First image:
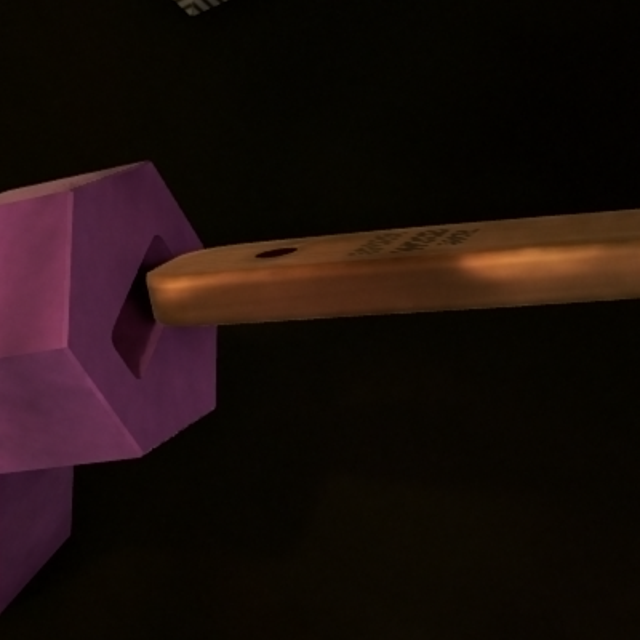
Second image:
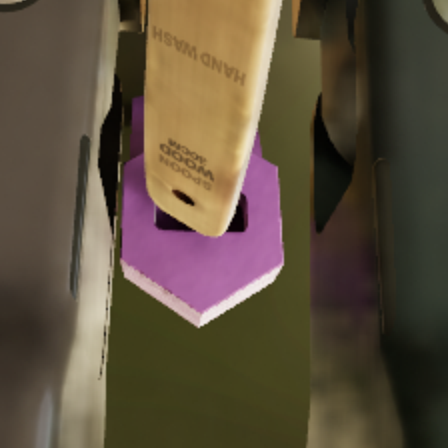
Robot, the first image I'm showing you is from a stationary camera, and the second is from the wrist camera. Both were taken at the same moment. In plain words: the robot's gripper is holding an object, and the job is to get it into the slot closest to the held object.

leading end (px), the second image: (189, 210)
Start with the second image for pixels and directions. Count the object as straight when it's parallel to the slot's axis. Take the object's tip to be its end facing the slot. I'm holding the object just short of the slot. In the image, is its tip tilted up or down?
Down
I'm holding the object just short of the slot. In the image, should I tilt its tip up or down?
Up
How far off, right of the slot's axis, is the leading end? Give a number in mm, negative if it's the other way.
-3
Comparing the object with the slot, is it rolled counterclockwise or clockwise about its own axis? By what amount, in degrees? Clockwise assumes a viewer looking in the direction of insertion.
clockwise, 29.3°
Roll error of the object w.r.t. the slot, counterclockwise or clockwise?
clockwise
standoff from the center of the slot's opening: 1 mm
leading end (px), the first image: (160, 289)
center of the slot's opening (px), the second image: (200, 211)
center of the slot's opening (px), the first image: (148, 305)
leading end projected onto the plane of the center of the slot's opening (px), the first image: (153, 290)
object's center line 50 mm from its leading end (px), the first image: (481, 256)
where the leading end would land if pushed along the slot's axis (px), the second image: (188, 211)
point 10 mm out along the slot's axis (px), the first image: (205, 295)
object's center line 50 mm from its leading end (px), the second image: (195, 134)
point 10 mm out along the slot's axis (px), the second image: (202, 201)
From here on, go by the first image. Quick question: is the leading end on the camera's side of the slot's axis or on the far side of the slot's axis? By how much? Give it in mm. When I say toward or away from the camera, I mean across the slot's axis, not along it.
far side, 2 mm
